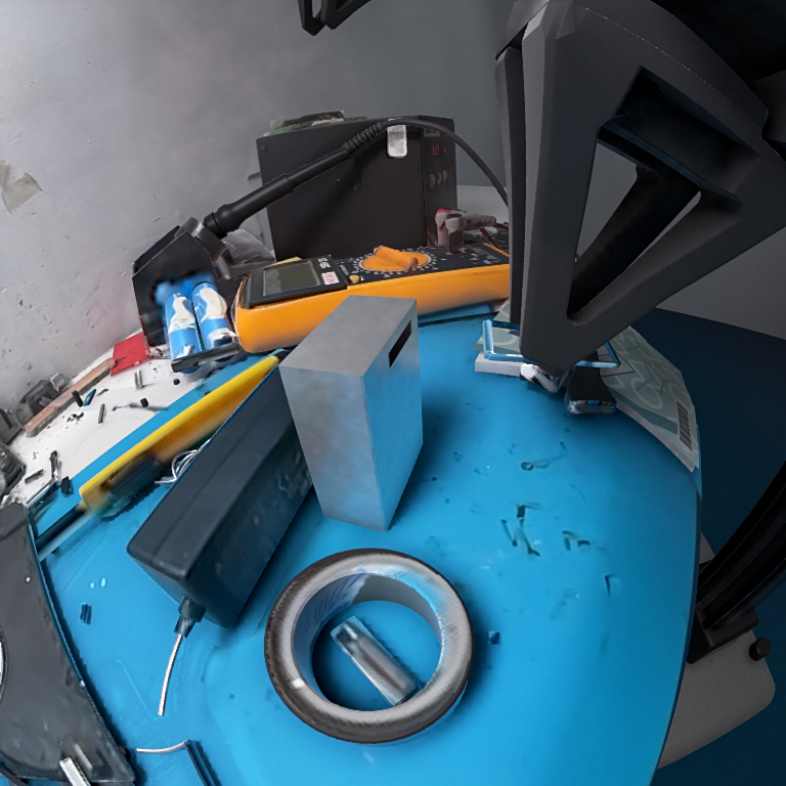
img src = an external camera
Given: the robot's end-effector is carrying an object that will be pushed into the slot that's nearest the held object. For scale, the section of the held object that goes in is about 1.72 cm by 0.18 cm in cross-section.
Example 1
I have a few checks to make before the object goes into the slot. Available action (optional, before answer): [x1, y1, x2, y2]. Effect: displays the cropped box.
[340, 110, 750, 520]
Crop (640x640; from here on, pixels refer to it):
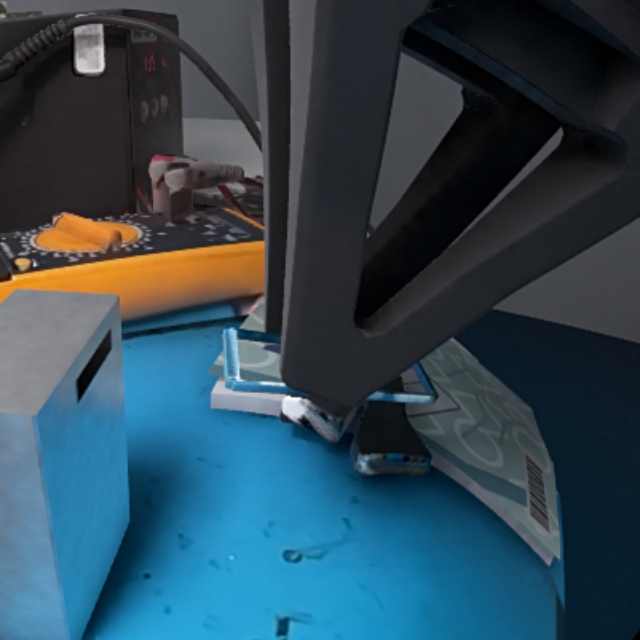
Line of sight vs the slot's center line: 73°
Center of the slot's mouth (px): (95, 363)
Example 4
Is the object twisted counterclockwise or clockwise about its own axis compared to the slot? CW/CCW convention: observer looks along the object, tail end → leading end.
Counterclockwise
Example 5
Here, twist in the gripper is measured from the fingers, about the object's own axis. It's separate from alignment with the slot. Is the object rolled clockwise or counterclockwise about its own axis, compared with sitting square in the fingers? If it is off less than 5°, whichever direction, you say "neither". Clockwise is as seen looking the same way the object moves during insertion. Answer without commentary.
Counterclockwise
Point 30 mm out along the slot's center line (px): (256, 381)
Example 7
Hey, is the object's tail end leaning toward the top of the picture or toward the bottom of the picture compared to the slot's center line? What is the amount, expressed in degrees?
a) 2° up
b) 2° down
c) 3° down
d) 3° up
b
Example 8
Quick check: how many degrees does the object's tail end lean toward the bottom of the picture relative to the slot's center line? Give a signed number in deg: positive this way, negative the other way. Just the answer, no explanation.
2
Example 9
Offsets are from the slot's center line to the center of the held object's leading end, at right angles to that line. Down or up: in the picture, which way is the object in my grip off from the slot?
up
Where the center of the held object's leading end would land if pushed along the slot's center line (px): (94, 343)
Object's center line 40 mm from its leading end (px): (430, 390)
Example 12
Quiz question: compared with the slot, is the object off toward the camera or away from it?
Toward it
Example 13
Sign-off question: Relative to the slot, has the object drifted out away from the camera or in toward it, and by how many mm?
In toward the camera, 2 mm
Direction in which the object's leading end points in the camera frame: [-0.99, -0.13, 0.08]
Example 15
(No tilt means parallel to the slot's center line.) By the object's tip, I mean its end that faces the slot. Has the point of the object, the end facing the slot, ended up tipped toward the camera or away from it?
Toward the camera
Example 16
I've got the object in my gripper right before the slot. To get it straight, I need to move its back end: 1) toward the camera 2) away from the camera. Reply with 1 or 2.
1
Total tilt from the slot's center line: 13°
